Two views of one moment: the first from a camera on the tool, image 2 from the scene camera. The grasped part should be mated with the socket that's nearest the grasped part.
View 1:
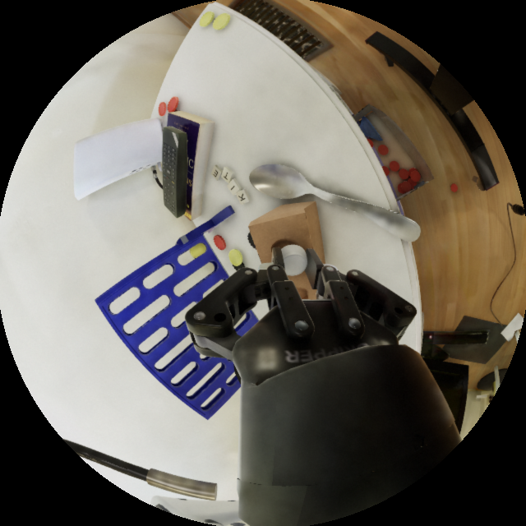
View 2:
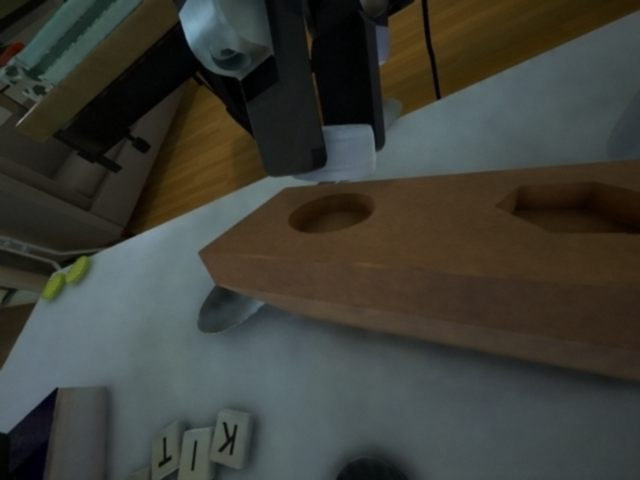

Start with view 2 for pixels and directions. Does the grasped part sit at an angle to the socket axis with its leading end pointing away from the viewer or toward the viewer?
toward
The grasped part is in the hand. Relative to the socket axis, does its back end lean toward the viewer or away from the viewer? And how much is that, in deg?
away, 1.8 deg
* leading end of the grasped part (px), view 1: (291, 257)
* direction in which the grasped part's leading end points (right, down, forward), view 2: [0.07, 0.88, 0.47]
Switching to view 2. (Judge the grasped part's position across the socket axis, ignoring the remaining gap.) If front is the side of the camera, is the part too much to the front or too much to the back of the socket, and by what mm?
Too much to the back, 5.5 mm.
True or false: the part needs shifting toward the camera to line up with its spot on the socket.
True
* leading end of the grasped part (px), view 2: (332, 170)
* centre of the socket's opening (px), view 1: (285, 252)
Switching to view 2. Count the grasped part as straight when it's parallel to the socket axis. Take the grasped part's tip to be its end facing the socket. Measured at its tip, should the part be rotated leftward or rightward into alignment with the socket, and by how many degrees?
Rightward, 8.2°
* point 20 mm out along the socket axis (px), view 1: (285, 262)
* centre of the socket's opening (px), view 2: (331, 210)
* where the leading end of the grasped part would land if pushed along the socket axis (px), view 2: (338, 202)
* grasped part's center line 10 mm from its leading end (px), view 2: (330, 138)
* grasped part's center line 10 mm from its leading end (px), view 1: (293, 263)
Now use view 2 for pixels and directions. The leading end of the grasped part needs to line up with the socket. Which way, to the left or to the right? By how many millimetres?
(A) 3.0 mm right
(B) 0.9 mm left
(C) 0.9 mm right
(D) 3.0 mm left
D
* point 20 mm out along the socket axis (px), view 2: (318, 149)
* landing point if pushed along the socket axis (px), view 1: (291, 251)
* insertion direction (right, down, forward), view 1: [0.11, -0.53, 0.84]
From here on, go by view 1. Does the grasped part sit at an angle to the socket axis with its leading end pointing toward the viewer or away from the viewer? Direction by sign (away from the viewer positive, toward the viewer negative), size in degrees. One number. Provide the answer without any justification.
-5.5
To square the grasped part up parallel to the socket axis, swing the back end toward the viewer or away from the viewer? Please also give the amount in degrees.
toward, 5.5 deg
